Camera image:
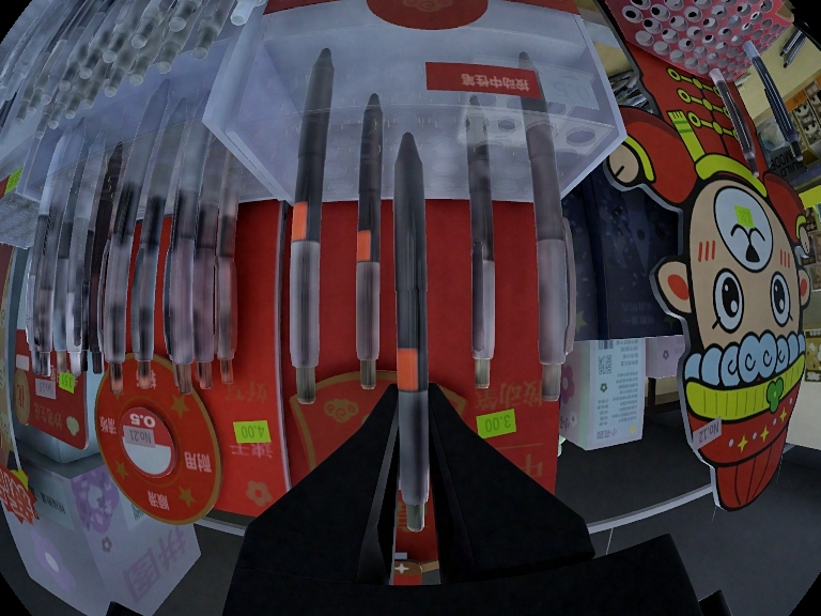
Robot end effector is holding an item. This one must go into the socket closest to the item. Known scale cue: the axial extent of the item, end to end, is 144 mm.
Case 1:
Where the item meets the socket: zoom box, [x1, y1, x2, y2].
[340, 80, 480, 220]
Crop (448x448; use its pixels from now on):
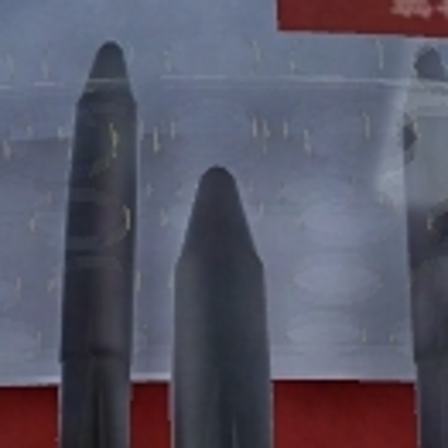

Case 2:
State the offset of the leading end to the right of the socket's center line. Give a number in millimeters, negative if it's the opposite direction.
+0.6

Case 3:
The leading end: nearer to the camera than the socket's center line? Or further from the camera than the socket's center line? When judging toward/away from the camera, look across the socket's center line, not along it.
further

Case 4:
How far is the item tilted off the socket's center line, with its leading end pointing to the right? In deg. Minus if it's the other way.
-1

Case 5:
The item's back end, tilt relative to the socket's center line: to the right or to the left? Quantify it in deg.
1° right

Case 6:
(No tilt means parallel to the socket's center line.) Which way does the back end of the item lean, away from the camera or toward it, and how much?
Away from the camera, 3 degrees.

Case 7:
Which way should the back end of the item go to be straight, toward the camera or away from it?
Toward the camera, by 3°.
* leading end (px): [216, 171]
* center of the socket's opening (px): [211, 144]
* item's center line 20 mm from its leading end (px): [219, 324]
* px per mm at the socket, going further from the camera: 5.0
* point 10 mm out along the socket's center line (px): [211, 215]
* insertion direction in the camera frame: [-0.01, -1.00, 0.10]
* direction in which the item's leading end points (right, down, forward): [-0.02, -1.00, 0.05]
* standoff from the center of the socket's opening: 2.3 mm
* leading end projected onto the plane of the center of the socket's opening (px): [216, 155]
